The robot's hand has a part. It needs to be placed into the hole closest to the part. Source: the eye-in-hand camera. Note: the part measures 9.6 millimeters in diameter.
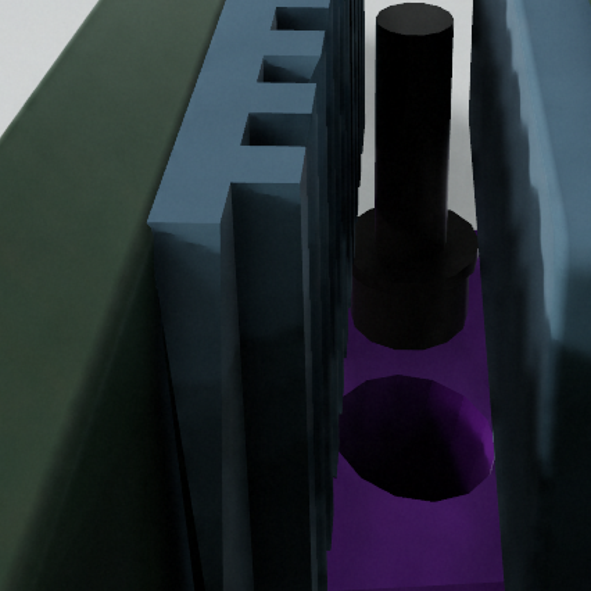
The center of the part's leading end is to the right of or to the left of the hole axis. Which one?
left
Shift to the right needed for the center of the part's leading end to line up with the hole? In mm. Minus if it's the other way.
3
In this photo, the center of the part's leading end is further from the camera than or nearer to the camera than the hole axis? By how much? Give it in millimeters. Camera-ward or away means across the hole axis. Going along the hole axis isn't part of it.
3 mm nearer
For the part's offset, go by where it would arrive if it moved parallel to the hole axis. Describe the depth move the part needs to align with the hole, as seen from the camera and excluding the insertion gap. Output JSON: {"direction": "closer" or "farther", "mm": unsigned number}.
{"direction": "farther", "mm": 3}
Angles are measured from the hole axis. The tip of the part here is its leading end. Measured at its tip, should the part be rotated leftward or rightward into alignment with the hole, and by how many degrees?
Leftward, 10°
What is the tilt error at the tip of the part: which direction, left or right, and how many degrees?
Right, 10°
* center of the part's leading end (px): (409, 310)
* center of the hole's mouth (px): (415, 434)
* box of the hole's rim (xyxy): [333, 374, 496, 502]
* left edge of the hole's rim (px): (334, 411)
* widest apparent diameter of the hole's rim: 166 px
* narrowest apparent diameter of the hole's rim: 119 px
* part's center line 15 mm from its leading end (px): (412, 127)
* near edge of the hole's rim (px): (400, 497)
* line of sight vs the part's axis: 51°
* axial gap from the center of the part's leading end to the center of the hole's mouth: 14 mm
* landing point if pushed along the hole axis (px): (374, 455)
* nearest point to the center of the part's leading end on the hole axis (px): (451, 293)
